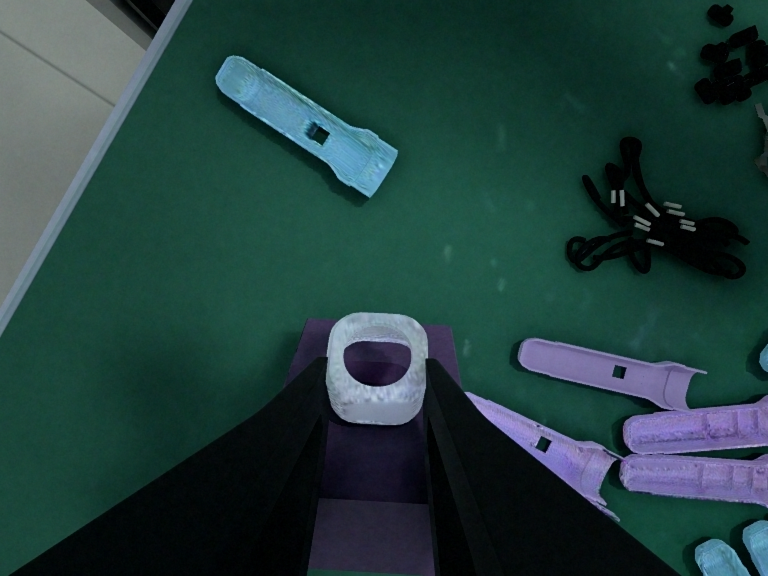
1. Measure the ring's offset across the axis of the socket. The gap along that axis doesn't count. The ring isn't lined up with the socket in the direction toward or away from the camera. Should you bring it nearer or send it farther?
Farther
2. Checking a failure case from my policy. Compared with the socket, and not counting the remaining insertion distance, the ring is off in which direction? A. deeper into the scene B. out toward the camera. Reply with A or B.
B
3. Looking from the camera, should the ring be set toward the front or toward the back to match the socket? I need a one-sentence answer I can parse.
It should be set toward the back.
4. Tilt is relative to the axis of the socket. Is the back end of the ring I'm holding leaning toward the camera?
Yes.
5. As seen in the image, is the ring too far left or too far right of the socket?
Too far right
